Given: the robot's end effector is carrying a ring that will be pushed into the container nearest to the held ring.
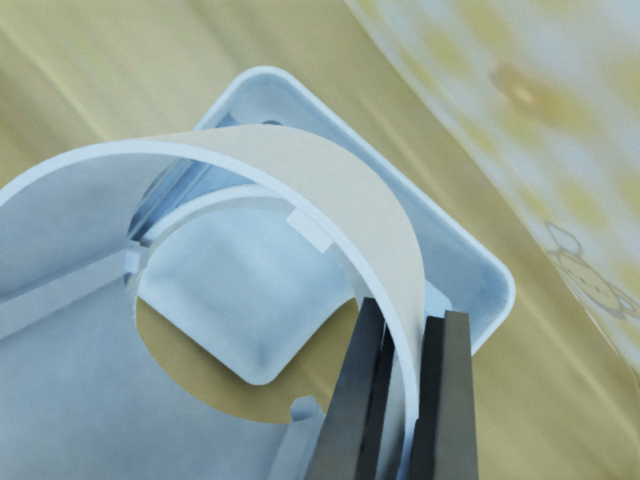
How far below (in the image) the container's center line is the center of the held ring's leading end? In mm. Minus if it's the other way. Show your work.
Leading end at (263, 285), container at (269, 326)
Gap along the axis ≈ 13.3 mm
Pushed straight in, it lands at (264, 276)
Its miss has a component of 50.3 px up in the image
Scale that way ≈ 3.46 px/mm
Offset = 50.3 / 3.46 = 14.5 mm
Answer: -14.5
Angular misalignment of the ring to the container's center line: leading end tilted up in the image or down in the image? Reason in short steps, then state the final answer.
Leading end at (263, 285)
50 mm back along its center line: (188, 367)
If it were straight, that would be at (257, 341)
The difference has a component of 27.4 px down in the image
At about 5.42 px/mm, that's 27.4 / 5.42 = 5.1 mm
Its tail end leans asin(5.1 / 50) = 6° that way, so its leading end points up in the image
Answer: up
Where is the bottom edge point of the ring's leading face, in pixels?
(269, 429)
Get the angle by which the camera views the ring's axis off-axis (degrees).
23°
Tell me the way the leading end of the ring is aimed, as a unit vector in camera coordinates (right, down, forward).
[0.18, -0.22, 0.96]
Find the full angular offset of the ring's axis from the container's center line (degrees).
16°
